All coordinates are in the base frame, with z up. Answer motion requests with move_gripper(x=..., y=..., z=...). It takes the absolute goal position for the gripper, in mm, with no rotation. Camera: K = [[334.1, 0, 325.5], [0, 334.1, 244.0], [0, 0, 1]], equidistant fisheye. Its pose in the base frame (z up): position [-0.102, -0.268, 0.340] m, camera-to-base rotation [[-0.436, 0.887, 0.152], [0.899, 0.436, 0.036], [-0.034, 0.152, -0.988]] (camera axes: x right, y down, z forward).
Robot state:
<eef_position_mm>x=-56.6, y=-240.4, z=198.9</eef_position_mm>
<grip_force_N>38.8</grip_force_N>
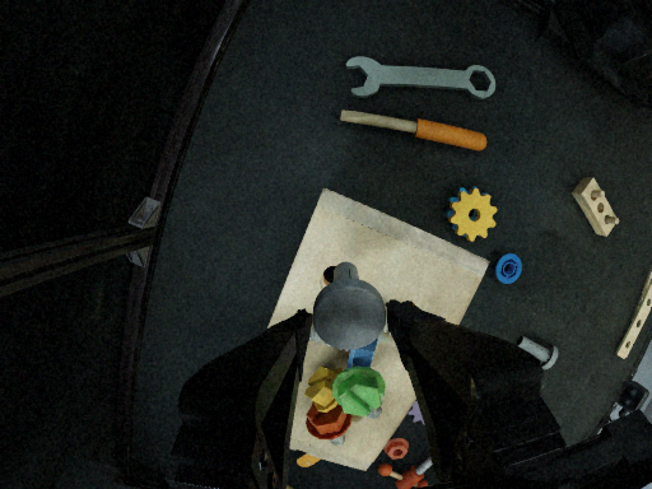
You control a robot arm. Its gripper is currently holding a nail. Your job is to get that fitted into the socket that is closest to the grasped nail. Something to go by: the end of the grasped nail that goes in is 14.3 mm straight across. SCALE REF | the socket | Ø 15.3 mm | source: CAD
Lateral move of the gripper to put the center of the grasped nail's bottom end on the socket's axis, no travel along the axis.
move_gripper(x=-45.8, y=-242.8, z=198.9)
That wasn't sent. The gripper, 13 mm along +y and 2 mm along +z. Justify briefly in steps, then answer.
Now at x=-56.6, y=-240.4, z=198.9
Move by x=0.0, y=13.0, z=2.0
x: -56.6 + 0.0 = -56.6
y: -240.4 + 13.0 = -227.4
z: 198.9 + 2.0 = 200.9
Final answer: move_gripper(x=-56.6, y=-227.4, z=200.9)
